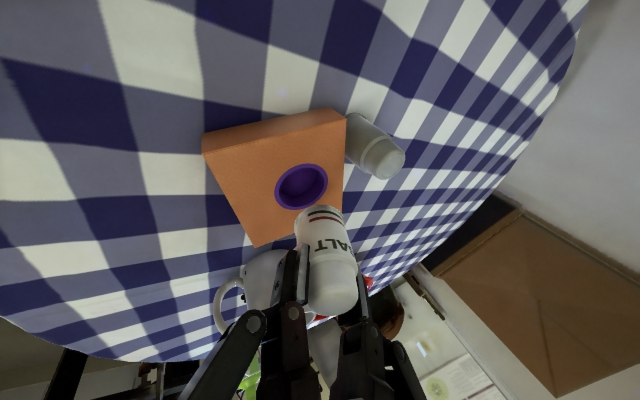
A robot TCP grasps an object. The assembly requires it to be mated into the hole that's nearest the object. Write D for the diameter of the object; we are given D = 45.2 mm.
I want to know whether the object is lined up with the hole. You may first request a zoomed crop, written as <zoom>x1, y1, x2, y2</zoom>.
<zoom>200, 130, 420, 350</zoom>
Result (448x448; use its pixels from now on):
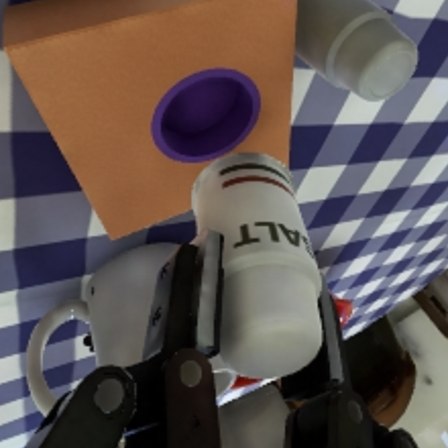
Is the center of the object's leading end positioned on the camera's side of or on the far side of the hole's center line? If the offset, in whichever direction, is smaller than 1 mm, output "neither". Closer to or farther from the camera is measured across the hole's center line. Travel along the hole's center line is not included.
far side
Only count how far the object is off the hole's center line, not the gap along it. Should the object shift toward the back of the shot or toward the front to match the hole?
Toward the front
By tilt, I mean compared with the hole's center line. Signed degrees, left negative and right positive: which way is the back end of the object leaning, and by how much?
-12°
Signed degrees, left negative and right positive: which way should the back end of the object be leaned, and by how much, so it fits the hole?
+12°
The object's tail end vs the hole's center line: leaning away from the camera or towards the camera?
towards
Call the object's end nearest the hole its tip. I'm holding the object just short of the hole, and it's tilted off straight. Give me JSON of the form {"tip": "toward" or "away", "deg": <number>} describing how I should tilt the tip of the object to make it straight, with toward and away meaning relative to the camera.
{"tip": "toward", "deg": 18}
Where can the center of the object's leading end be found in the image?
[243, 194]
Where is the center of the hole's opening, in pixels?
[208, 119]
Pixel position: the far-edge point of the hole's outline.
[225, 147]
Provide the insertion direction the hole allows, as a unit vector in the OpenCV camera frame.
[-0.42, -0.63, 0.66]
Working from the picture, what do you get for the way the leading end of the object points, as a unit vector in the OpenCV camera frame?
[-0.12, -0.51, 0.85]
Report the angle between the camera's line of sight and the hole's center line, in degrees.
43 degrees
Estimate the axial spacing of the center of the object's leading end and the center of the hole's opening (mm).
37.8 mm
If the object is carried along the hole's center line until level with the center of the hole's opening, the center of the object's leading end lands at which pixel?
[212, 140]
